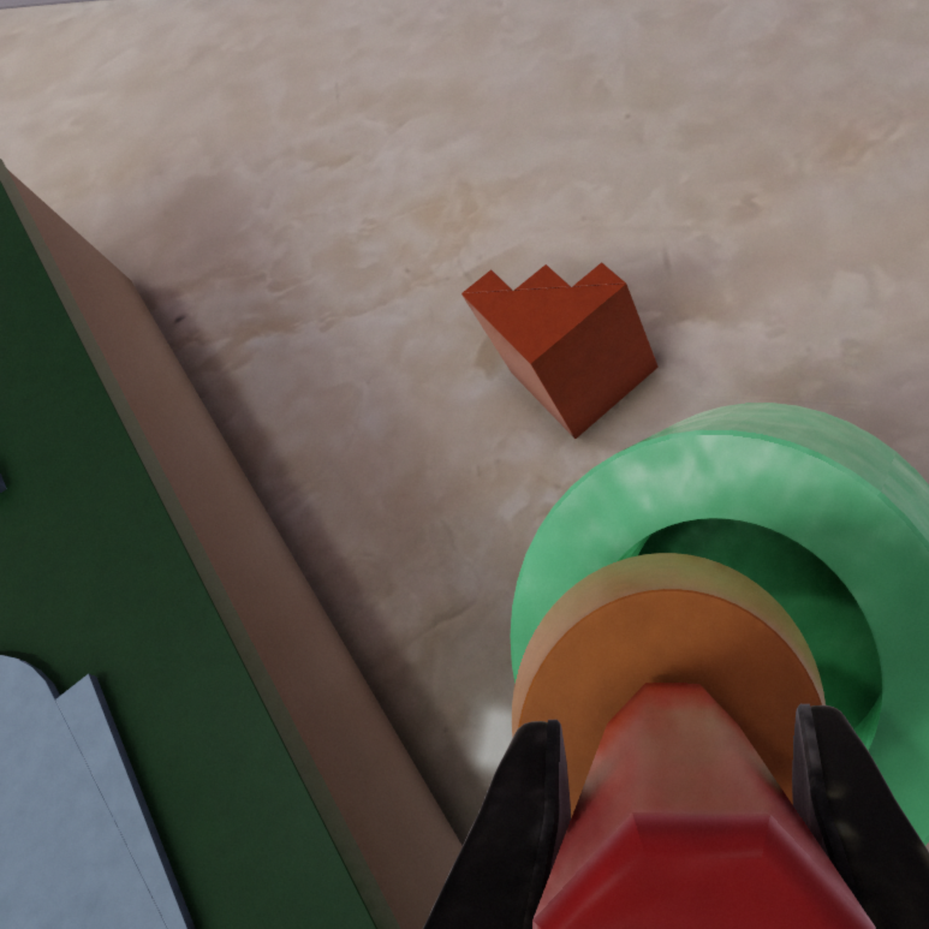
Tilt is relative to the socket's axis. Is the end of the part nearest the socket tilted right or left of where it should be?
left
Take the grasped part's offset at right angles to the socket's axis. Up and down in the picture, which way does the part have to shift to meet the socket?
Up
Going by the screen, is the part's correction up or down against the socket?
The correction is up on the screen.
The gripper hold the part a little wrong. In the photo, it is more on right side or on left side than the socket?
Left side
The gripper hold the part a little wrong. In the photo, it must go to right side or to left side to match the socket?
Right side
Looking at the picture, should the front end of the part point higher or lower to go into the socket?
higher
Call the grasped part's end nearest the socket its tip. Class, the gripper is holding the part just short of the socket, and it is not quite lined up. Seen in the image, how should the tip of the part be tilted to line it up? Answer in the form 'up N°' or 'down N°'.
up 18°
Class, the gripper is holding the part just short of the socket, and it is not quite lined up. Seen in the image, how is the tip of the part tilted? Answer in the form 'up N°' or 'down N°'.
down 18°
